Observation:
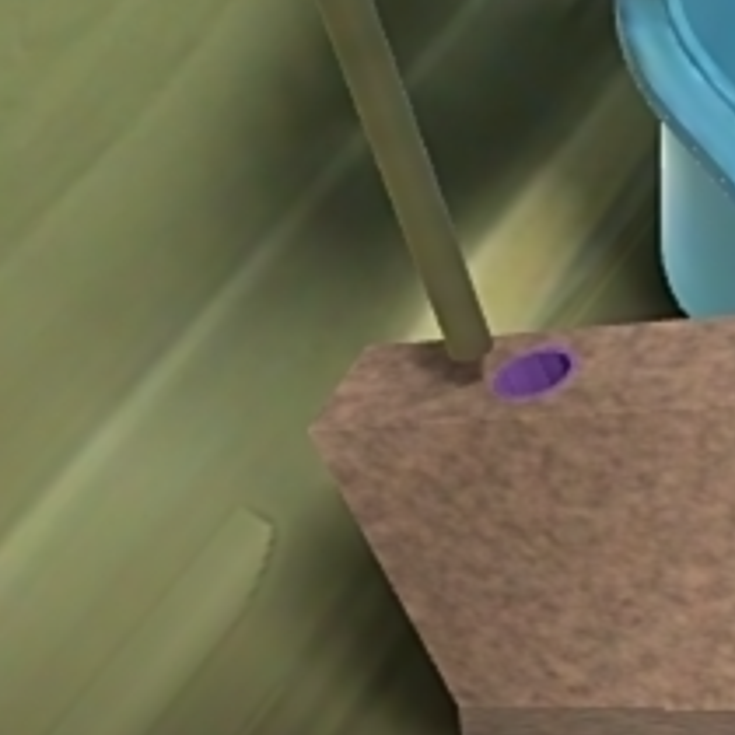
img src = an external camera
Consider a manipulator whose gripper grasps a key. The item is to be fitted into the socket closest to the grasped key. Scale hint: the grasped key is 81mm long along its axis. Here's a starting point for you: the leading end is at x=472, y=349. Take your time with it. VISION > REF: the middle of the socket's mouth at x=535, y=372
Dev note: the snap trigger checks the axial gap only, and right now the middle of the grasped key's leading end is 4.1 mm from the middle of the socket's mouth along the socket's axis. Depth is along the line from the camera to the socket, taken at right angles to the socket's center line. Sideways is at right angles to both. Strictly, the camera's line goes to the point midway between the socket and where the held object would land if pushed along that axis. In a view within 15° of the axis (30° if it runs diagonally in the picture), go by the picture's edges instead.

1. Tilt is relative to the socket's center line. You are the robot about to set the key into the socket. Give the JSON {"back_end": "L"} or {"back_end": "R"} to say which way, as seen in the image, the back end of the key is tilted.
{"back_end": "R"}

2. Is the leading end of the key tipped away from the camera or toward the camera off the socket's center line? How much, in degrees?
Toward, 2 degrees
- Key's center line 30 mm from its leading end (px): x=360, y=51
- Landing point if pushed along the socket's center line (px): x=487, y=383
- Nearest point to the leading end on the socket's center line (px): x=521, y=339
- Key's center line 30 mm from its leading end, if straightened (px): x=344, y=61
